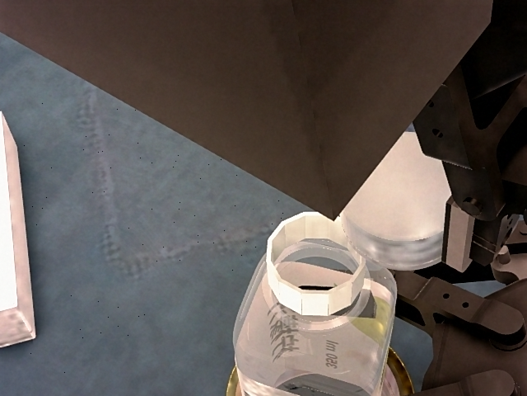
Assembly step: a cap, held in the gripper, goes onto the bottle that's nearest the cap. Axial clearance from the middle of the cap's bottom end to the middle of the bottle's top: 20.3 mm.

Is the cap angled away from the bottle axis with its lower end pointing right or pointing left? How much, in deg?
Right, 6 deg
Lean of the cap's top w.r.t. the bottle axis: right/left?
Left
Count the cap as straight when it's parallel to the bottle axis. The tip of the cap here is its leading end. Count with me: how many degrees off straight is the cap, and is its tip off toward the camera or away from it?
7 degrees, away from the camera.
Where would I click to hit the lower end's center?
(404, 213)
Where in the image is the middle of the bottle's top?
(316, 251)
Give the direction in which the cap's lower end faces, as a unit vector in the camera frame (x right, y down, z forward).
[0.18, 0.52, 0.83]
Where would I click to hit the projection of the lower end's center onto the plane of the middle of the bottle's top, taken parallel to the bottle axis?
(398, 249)
